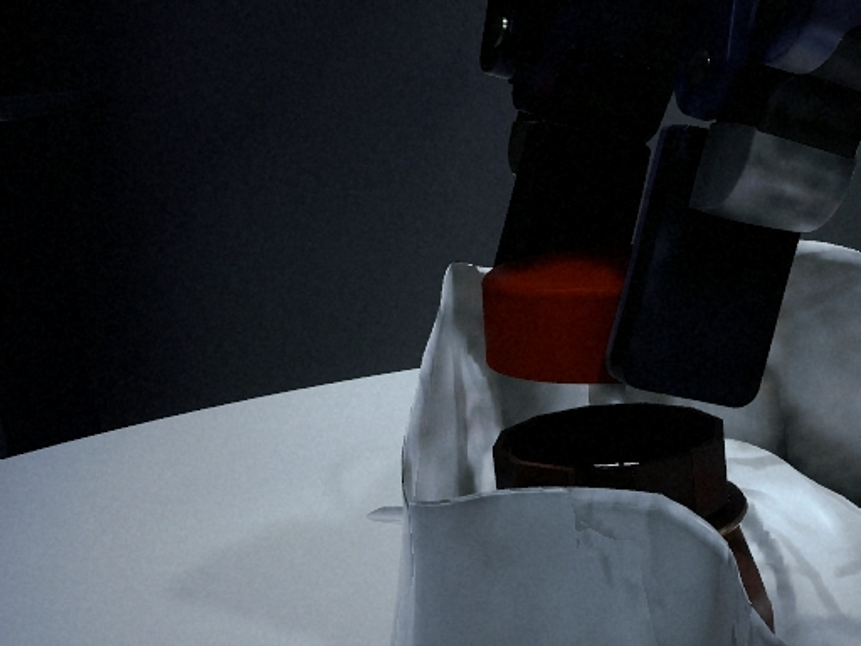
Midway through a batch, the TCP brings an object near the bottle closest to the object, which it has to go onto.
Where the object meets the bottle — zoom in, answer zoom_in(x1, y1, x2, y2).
zoom_in(331, 116, 861, 646)
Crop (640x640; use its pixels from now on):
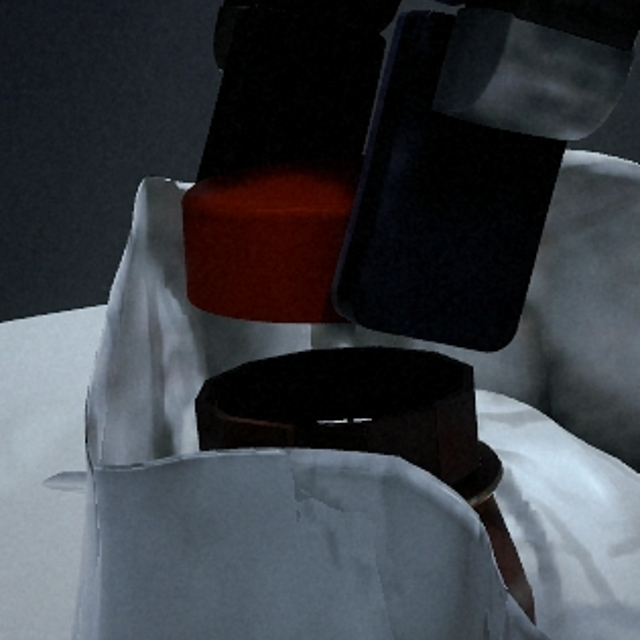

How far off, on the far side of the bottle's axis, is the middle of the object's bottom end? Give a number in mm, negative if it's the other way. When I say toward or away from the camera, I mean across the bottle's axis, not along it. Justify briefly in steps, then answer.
Bottom at (350, 284), bottle at (333, 382)
Gap along the axis ≈ 12.9 mm
Pushed straight on, it lands at (359, 377)
Its miss has a component of 3.2 px to the far side
Scale that way ≈ 2.14 px/mm
Offset = 3.2 / 2.14 = 1.5 mm
Answer: 1.5

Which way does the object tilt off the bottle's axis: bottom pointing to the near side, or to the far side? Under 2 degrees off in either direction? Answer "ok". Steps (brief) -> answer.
Bottom at (350, 284)
10 mm back along its center line: (346, 211)
If it were straight, that would be at (343, 211)
The difference has a component of 0.3 px to the far side
At about 1.4 px/mm, that's 0.3 / 1.4 = 0.2 mm
Its tail end leans asin(0.2 / 10) = 1° that way, so its bottom points to the near side
Answer: ok

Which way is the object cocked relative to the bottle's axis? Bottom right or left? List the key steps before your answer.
Bottom at (350, 284)
10 mm back along its center line: (346, 211)
If it were straight, that would be at (343, 211)
The difference has a component of 2.6 px right
At about 7.61 px/mm, that's 2.6 / 7.61 = 0.3 mm
Its tail end leans asin(0.3 / 10) = 2° that way, so its bottom points left
Answer: Left

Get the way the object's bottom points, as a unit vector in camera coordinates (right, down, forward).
[0.08, 0.98, 0.18]
